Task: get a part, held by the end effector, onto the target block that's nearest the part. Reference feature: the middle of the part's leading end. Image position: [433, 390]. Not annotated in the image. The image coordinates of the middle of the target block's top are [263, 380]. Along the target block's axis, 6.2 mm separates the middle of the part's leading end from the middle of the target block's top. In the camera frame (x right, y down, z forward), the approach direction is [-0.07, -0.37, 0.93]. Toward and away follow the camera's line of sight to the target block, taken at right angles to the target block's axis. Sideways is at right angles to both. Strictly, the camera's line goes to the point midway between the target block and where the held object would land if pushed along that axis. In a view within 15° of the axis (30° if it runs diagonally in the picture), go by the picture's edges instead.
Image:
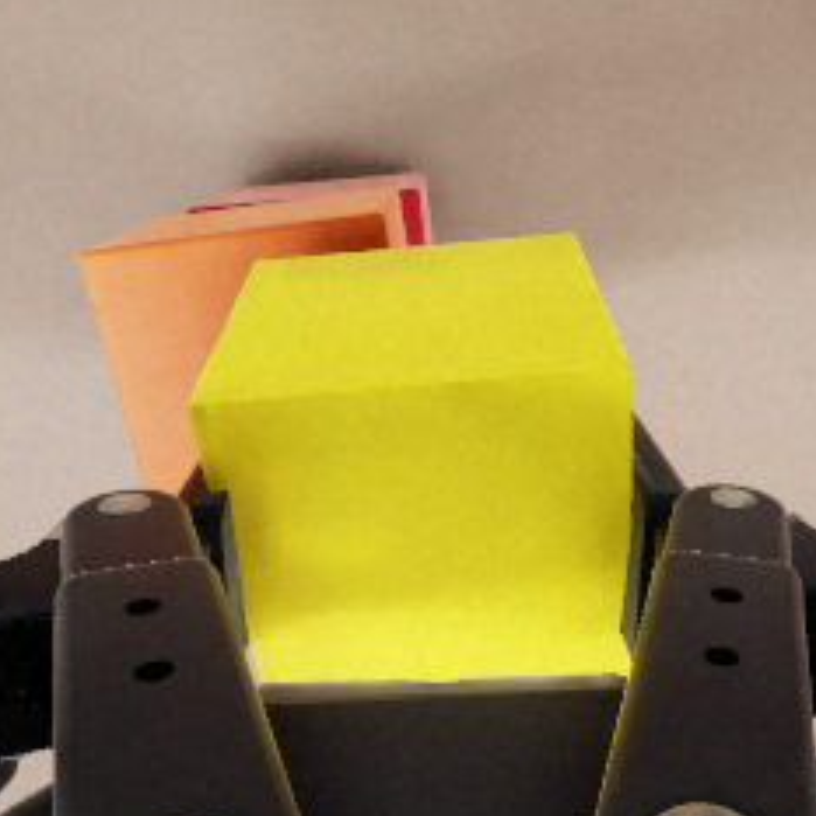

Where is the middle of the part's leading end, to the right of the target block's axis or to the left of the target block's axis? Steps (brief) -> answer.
Leading end at [433, 390], target block at [263, 380]
Gap along the axis ≈ 6.2 mm
Pushed straight on, it lands at [433, 379]
Its miss has a component of 161.1 px to the right
Scale that way ≈ 6.04 px/mm
Offset = 161.1 / 6.04 = 26.7 mm
So: right
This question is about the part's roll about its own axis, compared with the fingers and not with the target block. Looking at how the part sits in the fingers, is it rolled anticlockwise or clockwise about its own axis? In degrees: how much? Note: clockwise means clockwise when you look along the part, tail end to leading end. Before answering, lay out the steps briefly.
Across its leading end, its midline runs from [284, 404] to [580, 376]
Square in the fingers, that would run from [282, 389] to [580, 390]
So it's rolled about 6° anticlockwise
So: 6° anticlockwise
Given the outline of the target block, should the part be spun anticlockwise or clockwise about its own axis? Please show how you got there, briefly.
Across its leading end, its midline runs from [284, 404] to [580, 376]
Matched to the target block, that would run from [286, 409] to [580, 370]
So it's rolled about 3° clockwise
So: anticlockwise
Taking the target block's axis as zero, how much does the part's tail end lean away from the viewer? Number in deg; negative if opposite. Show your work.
If it were straight, the part would be seen about 16° from end-on
It's seen about 26° from end-on
Its tail end leans 26 - 16 = 10° away from the viewer, so its leading end points toward the viewer
So: +10
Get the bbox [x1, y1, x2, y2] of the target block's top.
[71, 209, 432, 534]
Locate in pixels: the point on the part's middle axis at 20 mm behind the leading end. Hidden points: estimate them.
[433, 449]
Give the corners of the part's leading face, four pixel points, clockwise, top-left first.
[253, 259], [575, 230], [585, 500], [311, 526]
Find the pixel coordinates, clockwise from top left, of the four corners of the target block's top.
[71, 251], [384, 209], [432, 495], [154, 534]
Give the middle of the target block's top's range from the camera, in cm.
16.8 cm
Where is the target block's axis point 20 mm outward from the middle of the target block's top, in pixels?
[239, 417]
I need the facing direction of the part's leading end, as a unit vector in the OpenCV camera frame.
[-0.07, -0.52, 0.85]
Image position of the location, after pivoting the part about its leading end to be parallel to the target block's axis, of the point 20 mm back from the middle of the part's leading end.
[431, 428]
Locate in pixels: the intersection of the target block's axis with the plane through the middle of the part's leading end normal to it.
[256, 391]
